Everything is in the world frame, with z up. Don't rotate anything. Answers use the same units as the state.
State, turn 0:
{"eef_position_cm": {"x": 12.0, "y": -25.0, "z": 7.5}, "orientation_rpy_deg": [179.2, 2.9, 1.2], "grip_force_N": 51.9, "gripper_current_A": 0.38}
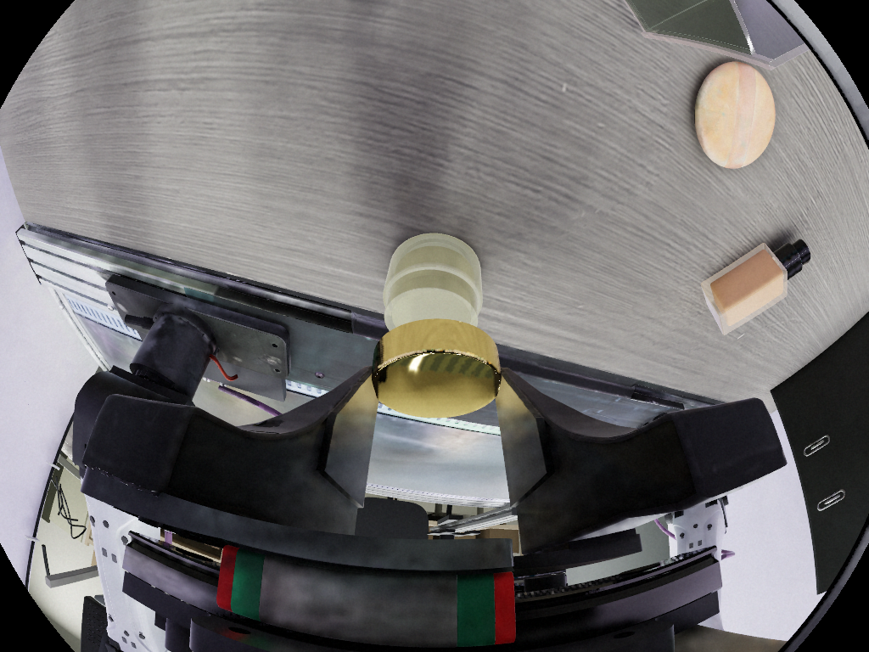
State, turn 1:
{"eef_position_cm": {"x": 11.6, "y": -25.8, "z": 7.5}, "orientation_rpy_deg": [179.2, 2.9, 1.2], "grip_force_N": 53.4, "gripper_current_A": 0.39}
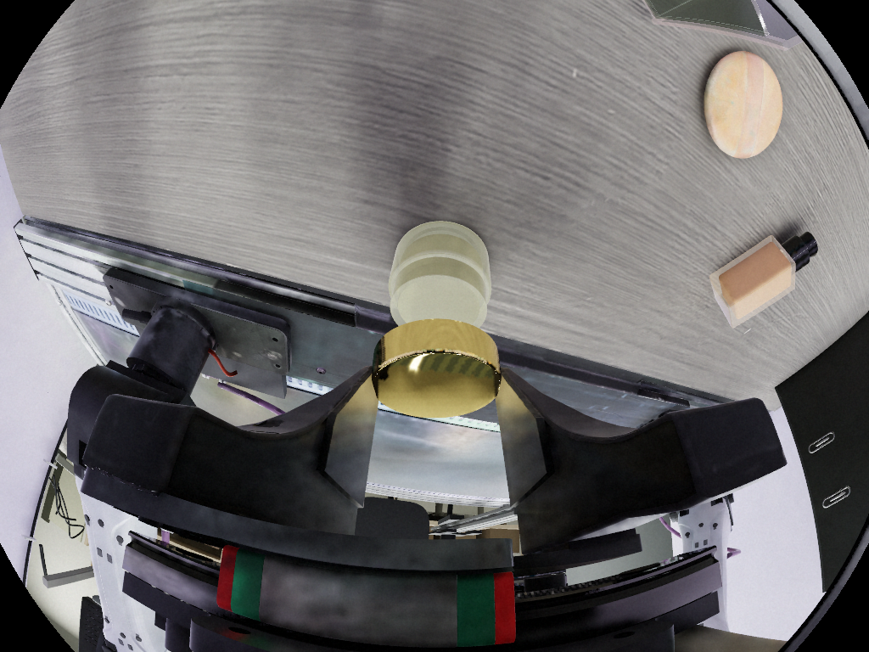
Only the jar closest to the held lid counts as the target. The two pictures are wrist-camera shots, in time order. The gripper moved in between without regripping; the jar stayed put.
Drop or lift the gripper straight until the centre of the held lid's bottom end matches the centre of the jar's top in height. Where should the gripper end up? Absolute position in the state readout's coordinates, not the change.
{"x": 11.6, "y": -25.8, "z": 4.8}

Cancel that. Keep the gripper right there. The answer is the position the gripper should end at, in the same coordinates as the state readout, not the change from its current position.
{"x": 11.6, "y": -25.8, "z": 7.5}

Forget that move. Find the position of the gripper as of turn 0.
{"x": 12.0, "y": -25.0, "z": 7.5}
